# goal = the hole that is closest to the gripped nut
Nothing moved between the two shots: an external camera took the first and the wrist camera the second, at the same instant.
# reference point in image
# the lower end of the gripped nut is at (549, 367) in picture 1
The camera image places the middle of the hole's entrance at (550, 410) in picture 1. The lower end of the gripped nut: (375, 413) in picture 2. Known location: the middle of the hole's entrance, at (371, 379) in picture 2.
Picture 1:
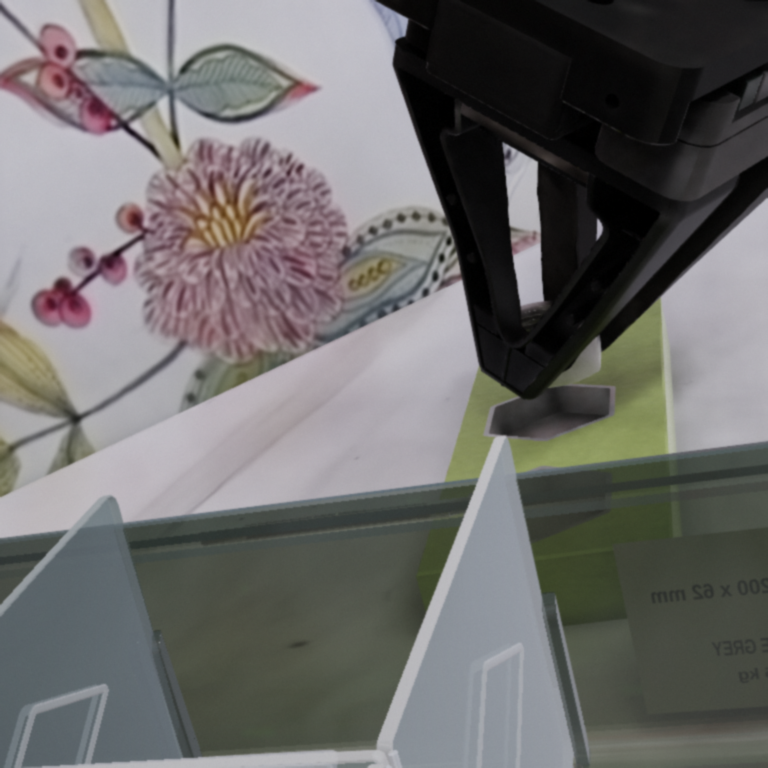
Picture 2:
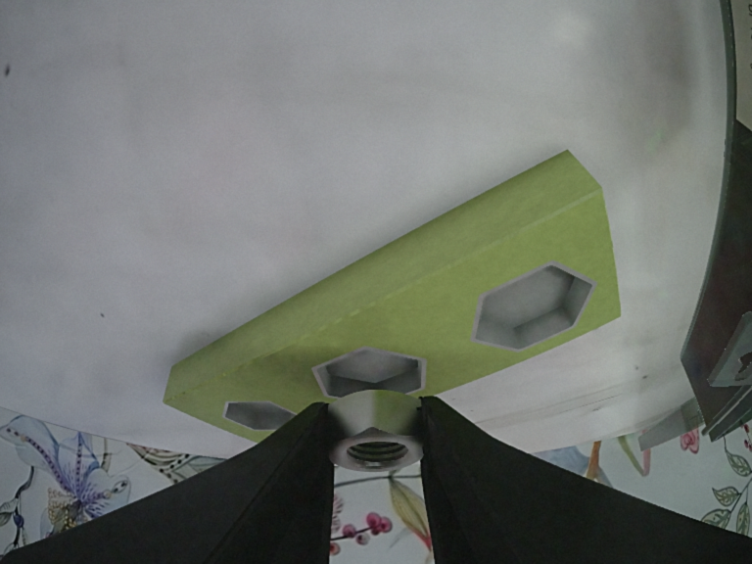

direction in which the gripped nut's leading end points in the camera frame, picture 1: [0.15, 0.90, 0.40]
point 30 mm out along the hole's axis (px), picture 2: (378, 486)
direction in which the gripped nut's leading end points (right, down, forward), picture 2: [-0.04, -0.65, 0.76]
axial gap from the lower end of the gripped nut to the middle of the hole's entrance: 11.4 mm
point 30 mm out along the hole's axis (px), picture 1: (523, 290)
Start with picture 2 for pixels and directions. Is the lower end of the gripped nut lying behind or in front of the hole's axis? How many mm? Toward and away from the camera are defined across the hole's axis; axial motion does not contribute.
3.0 mm in front
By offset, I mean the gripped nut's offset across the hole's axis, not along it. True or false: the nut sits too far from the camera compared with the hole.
False
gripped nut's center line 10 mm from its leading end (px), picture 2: (376, 448)
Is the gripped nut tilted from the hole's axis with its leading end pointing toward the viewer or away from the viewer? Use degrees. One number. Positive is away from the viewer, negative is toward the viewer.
+7
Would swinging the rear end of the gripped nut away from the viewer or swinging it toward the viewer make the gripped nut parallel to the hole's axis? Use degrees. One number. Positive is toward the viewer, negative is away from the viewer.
-7
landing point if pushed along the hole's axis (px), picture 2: (372, 374)
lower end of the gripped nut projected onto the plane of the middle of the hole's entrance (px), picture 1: (559, 412)
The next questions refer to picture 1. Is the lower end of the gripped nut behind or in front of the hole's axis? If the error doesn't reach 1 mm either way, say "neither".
in front
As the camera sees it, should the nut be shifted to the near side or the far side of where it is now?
the far side
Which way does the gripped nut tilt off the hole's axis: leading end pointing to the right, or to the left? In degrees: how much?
5 deg left
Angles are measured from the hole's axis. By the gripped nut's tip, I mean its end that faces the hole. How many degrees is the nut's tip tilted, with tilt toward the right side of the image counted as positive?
-5°
